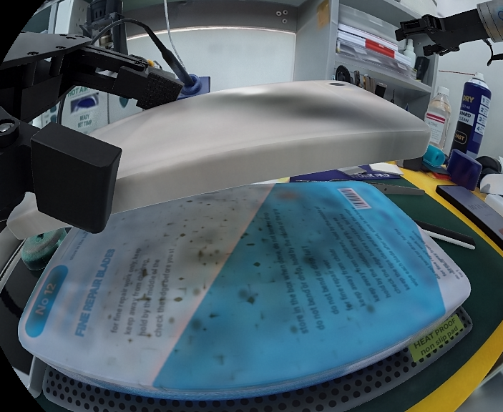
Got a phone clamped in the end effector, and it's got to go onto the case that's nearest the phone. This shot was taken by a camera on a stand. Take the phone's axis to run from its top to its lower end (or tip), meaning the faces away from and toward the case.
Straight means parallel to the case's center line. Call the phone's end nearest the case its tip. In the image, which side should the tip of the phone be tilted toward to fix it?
Left
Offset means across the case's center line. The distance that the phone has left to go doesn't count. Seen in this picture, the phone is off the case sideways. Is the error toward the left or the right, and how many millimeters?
Toward the left, 17.0 mm
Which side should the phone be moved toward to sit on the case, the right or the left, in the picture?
right
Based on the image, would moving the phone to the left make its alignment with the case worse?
Yes
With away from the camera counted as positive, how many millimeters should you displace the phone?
-13.0 mm
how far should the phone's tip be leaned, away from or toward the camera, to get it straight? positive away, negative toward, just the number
-9°
